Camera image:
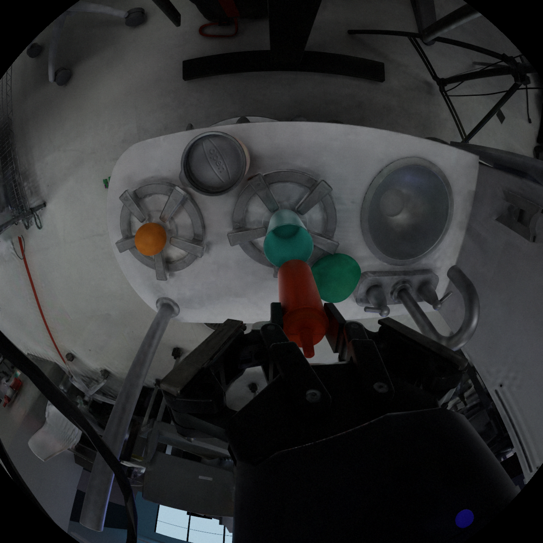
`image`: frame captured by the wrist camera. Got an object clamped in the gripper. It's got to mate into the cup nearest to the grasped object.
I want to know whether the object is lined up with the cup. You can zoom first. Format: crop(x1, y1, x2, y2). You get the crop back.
crop(190, 170, 440, 420)
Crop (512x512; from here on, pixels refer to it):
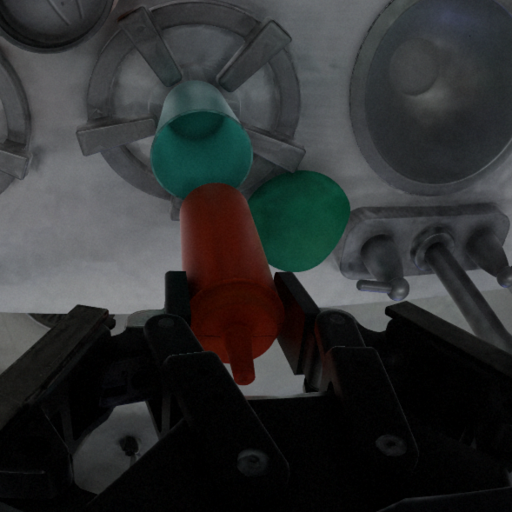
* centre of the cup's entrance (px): (201, 158)
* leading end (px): (214, 214)
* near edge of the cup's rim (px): (194, 112)
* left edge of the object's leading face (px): (179, 220)
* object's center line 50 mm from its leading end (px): (224, 268)
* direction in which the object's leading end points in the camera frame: [0.01, -0.42, 0.91]
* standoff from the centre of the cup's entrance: 2 mm
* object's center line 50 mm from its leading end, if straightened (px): (224, 279)
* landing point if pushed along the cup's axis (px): (214, 211)
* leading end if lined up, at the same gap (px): (202, 160)
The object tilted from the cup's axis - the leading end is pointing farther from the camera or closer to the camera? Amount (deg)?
farther, 7°
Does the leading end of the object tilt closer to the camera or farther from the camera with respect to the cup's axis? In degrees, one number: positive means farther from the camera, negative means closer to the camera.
7
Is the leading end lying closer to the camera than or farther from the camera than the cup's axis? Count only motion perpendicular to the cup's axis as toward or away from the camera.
farther
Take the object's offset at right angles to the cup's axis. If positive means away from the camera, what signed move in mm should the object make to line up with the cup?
-30 mm
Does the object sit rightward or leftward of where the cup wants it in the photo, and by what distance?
Rightward, 2 mm
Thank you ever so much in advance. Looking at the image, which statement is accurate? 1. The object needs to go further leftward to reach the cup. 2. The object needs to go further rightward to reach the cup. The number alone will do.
1
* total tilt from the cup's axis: 7°
